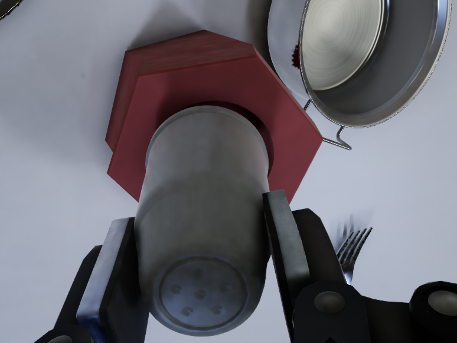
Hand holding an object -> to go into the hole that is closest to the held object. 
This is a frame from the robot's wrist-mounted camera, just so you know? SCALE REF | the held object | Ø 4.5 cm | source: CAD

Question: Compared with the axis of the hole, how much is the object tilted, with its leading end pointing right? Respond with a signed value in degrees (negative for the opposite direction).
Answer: 1
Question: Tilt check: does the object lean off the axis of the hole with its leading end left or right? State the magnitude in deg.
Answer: right, 1°
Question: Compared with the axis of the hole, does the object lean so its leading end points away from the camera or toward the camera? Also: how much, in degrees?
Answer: away, 4°
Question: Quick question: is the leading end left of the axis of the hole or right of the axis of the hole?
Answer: left
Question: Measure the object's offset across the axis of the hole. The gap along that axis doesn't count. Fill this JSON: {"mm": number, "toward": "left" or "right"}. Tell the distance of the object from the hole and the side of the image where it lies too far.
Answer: {"mm": 3, "toward": "left"}
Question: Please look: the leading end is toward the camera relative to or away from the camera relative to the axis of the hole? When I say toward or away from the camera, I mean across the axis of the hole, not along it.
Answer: toward
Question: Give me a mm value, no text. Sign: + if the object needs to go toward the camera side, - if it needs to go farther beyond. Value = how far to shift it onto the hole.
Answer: -4
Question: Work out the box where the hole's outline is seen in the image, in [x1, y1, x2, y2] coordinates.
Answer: [154, 100, 273, 207]
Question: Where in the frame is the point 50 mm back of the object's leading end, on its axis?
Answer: (204, 238)
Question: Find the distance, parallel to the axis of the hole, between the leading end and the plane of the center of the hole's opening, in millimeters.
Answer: 12 mm
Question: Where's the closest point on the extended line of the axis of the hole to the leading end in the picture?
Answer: (214, 171)
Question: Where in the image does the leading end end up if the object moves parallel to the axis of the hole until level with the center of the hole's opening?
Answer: (207, 147)
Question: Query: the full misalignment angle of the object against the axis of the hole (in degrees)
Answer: 4°
